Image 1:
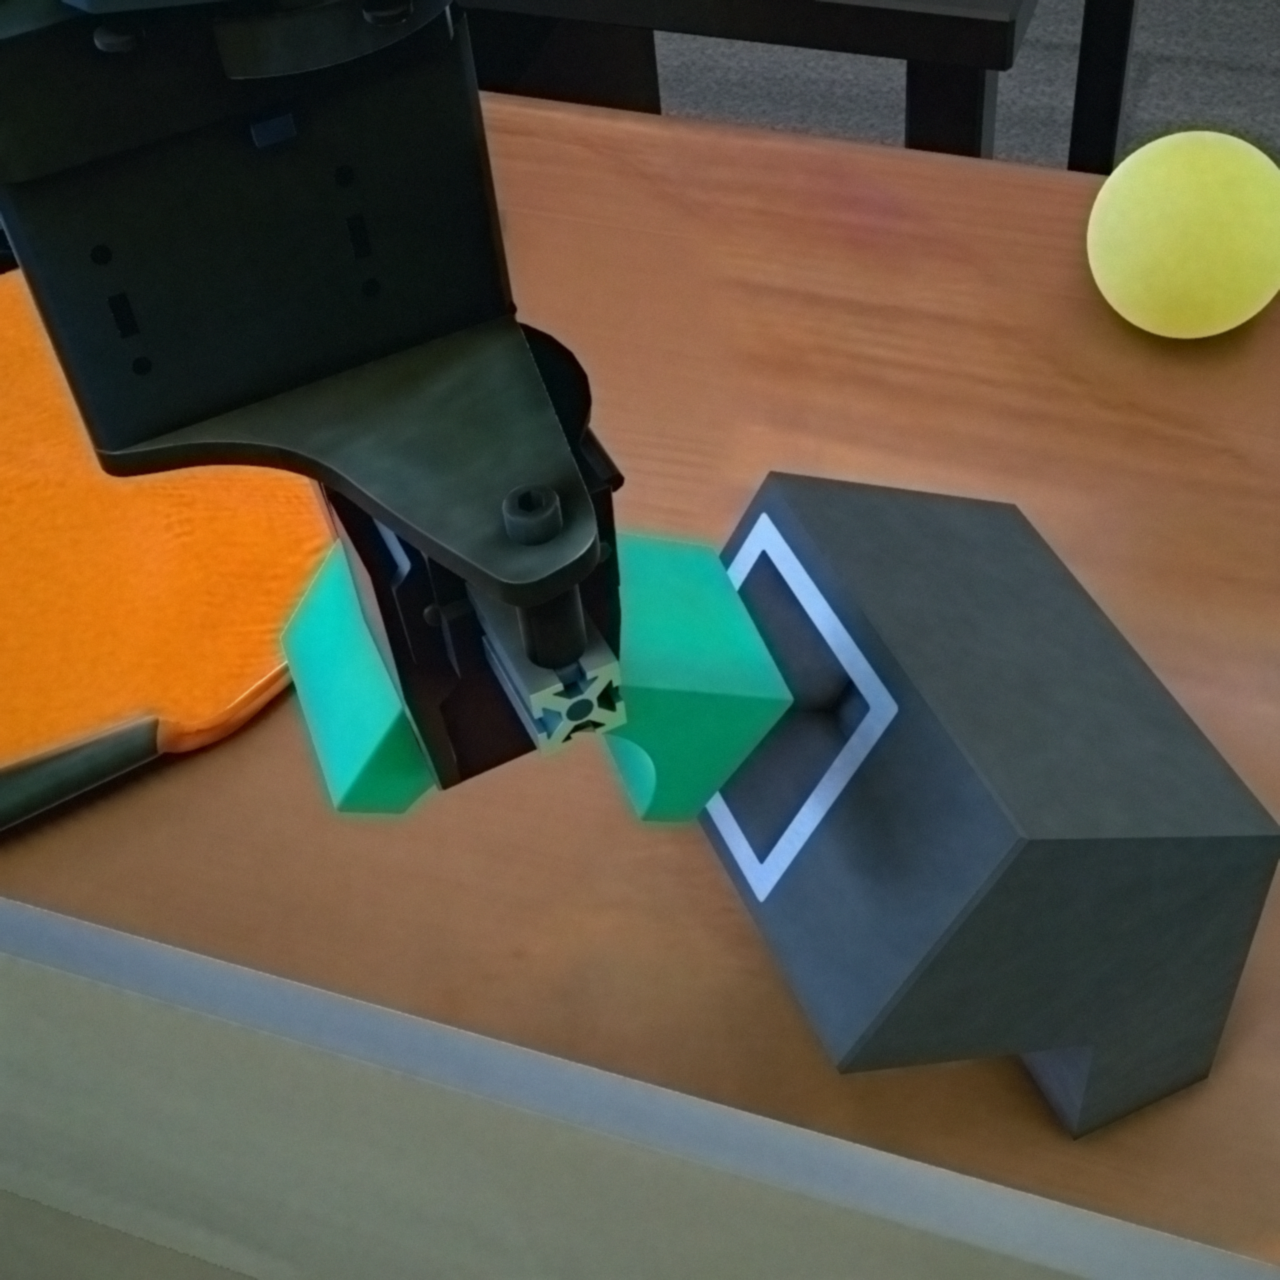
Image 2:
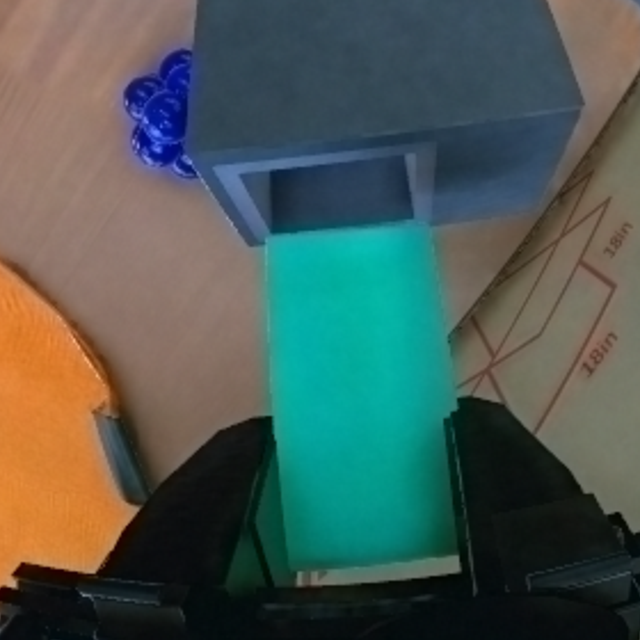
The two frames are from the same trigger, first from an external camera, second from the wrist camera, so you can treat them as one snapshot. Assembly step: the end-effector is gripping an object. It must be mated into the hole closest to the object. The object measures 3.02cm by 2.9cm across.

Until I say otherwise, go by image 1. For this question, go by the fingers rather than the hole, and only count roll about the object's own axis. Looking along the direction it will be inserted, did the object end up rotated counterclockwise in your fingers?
No
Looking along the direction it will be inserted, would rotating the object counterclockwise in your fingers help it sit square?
Yes
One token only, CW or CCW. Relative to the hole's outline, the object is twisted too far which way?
CW
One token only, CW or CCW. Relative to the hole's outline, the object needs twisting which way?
CCW
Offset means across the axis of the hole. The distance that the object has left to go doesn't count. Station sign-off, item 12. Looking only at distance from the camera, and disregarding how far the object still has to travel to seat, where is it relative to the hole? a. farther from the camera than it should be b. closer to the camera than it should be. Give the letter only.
b
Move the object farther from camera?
Yes
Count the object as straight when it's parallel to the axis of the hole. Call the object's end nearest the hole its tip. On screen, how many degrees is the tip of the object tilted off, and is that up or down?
2°, down
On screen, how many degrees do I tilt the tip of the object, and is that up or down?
2°, up
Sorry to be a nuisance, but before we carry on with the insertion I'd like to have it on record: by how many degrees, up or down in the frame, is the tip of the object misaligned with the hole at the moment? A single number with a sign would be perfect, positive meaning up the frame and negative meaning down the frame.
-2°
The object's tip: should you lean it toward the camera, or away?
toward
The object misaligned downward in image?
No
